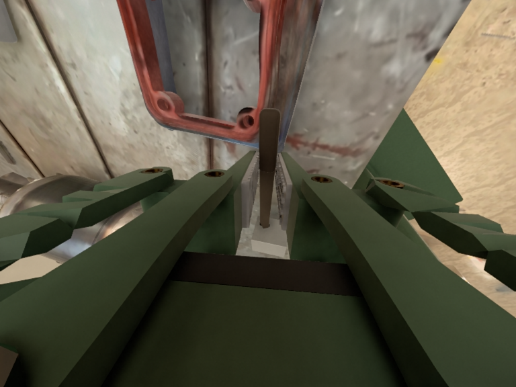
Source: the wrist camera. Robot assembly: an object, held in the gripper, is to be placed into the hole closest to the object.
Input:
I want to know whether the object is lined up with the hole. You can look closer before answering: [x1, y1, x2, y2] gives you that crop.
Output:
[220, 170, 320, 270]
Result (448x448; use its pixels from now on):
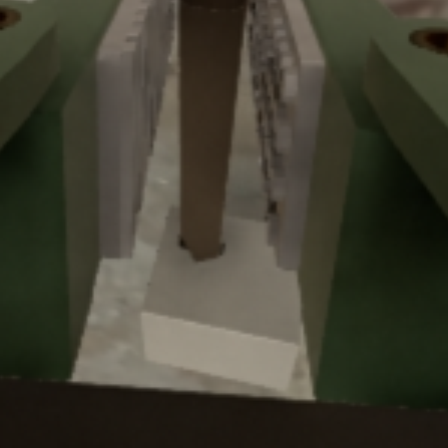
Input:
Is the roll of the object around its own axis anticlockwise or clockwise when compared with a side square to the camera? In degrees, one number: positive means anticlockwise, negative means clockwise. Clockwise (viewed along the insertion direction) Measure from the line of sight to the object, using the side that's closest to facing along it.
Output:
-10
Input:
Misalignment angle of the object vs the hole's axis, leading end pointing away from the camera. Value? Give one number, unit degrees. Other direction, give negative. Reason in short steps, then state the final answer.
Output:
If it were straight, the object would be seen about 29° from end-on
It's seen about 38° from end-on
Its tail end leans 38 - 29 = 9° further from the camera, so its leading end points nearer to the camera
Answer: -9
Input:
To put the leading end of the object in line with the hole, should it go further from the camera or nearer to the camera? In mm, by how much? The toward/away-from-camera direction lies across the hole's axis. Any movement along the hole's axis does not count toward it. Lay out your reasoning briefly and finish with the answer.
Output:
Leading end at (198, 261), hole at (200, 244)
Gap along the axis ≈ 4.2 mm
Pushed straight in, it lands at (198, 269)
Its miss has a component of 24.5 px nearer to the camera
Scale that way ≈ 3.39 px/mm
Offset = 24.5 / 3.39 = 7.2 mm
Answer: 7.2 mm further
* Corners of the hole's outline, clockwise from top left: (179, 233), (225, 242), (223, 256), (175, 246)
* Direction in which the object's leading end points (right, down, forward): [-0.01, 0.78, 0.63]
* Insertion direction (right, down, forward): [0.02, 0.66, 0.75]
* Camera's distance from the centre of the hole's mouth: 18.8 cm
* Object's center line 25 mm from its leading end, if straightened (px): (199, 207)
